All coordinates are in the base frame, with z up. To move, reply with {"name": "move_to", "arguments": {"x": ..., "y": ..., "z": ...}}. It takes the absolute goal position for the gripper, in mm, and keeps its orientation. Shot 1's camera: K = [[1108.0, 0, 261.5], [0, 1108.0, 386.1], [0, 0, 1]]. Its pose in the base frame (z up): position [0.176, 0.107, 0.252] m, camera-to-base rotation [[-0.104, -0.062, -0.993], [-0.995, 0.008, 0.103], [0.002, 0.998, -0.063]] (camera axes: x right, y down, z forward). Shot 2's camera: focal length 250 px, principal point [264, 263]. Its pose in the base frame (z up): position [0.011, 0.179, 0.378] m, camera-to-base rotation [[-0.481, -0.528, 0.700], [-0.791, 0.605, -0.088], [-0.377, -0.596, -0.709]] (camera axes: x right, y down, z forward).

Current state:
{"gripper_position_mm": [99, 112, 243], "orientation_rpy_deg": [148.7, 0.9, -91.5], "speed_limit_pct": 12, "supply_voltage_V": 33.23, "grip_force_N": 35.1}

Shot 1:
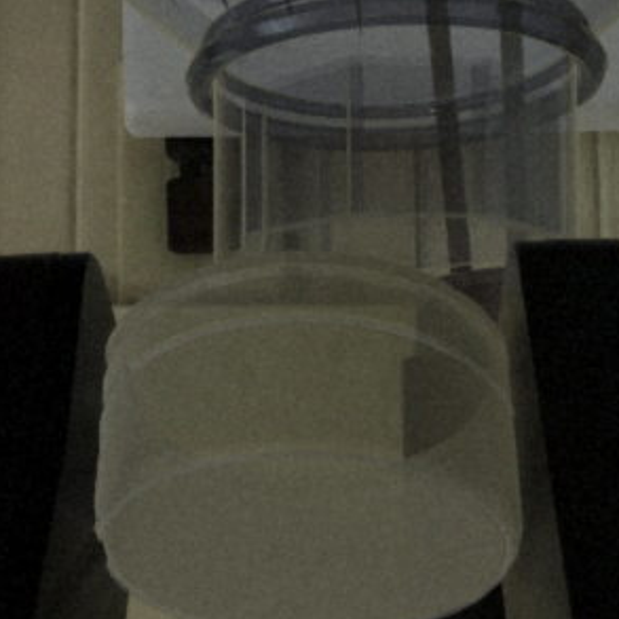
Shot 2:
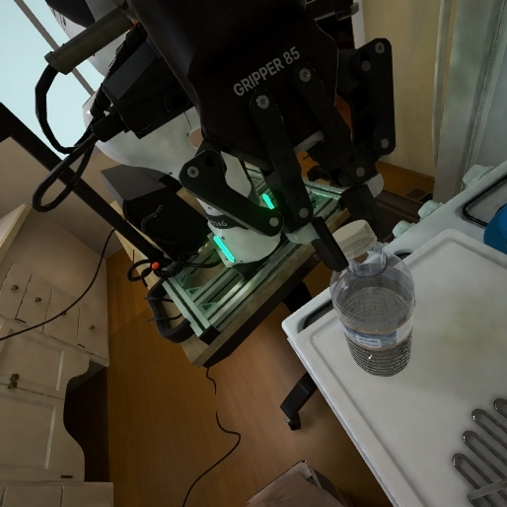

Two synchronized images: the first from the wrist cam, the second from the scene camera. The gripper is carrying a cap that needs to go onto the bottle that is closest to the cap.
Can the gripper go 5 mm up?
{"name": "move_to", "arguments": {"x": 99, "y": 112, "z": 248}}
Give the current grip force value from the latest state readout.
35.1 N
